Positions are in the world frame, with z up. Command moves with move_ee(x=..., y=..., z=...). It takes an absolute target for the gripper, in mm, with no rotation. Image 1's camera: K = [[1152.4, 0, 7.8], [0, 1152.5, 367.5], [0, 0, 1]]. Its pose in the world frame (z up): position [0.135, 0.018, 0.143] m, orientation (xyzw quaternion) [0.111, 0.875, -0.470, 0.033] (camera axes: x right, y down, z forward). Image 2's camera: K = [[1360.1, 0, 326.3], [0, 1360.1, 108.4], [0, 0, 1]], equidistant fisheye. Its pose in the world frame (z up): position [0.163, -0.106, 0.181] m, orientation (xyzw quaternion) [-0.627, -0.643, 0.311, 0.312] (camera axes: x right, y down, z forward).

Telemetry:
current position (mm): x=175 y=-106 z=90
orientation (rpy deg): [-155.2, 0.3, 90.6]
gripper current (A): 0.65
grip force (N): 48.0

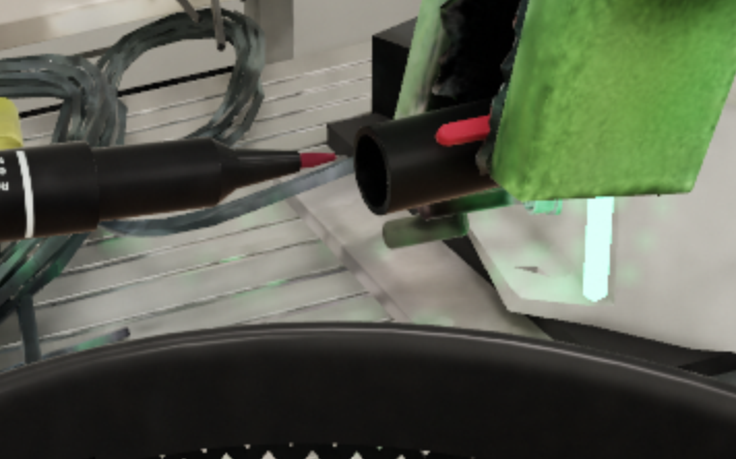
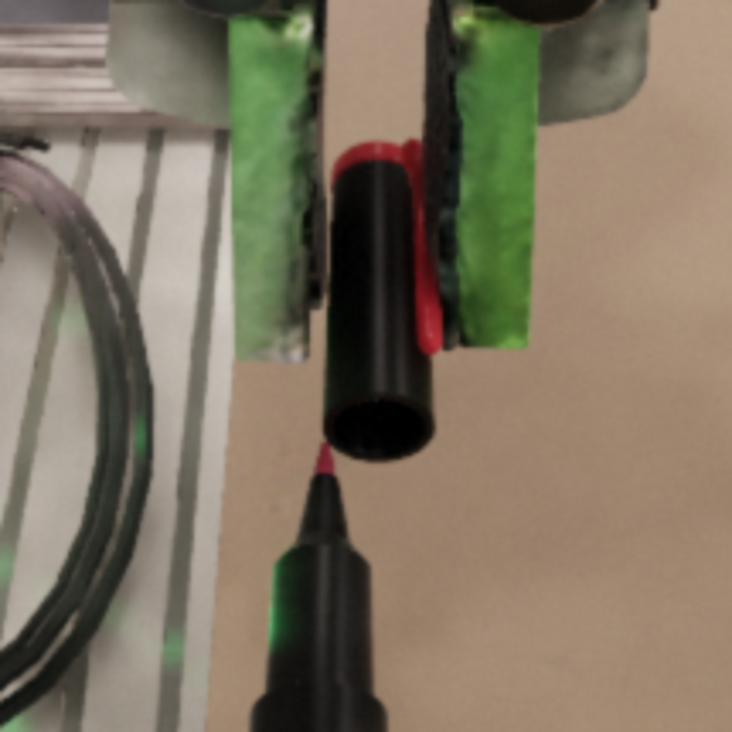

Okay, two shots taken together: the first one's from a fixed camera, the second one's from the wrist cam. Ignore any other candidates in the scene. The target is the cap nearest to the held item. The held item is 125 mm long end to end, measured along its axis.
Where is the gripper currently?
x=175 y=-106 z=90
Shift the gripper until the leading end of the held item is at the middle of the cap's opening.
move_ee(x=173, y=-101, z=90)
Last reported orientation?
[-155.2, 0.3, 90.6]
